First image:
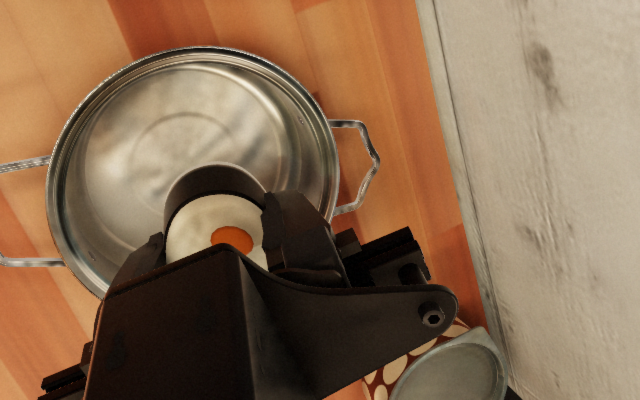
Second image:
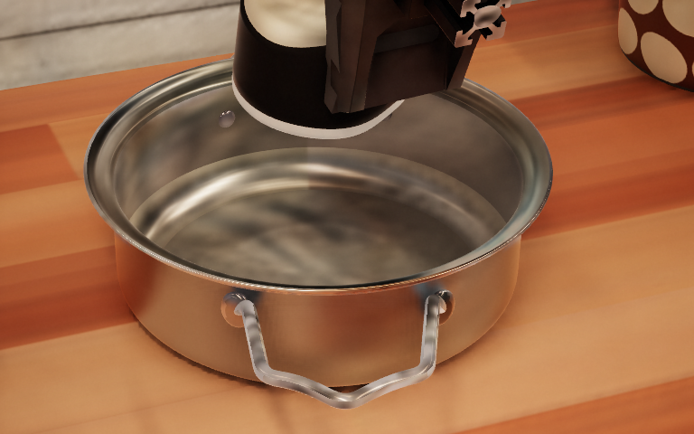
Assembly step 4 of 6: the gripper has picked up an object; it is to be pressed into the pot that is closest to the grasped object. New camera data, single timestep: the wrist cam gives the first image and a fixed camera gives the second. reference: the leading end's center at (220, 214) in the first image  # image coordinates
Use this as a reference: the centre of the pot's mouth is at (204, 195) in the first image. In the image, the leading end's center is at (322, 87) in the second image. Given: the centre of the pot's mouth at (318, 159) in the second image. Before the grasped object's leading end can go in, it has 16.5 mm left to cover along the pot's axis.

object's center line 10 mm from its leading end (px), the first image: (222, 230)
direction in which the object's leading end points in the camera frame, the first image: [-0.20, -0.46, 0.87]
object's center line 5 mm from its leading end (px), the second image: (325, 68)
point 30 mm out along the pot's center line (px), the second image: (319, 32)
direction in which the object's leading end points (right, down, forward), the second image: [-0.13, 0.73, 0.67]
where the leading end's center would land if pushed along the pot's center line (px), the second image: (321, 155)
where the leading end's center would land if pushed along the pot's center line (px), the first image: (208, 196)

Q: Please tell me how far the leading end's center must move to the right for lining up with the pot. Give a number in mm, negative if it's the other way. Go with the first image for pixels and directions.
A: -1

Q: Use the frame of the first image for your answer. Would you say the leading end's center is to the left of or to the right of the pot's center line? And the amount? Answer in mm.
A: 1 mm right

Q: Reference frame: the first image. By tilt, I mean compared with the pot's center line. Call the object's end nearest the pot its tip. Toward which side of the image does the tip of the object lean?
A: Right

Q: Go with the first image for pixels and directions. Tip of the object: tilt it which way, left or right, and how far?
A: 10° to the left

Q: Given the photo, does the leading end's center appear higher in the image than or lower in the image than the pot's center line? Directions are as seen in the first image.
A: lower

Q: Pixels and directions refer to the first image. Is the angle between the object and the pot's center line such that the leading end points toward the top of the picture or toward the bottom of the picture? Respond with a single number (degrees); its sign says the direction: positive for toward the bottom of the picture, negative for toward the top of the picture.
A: -6

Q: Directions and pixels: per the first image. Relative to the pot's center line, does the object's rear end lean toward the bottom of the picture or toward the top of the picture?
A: down

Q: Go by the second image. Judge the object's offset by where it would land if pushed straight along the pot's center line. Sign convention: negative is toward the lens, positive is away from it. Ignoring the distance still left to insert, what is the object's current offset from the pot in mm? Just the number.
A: 1

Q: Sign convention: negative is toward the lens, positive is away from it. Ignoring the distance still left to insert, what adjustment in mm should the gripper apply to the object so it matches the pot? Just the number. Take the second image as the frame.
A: -1
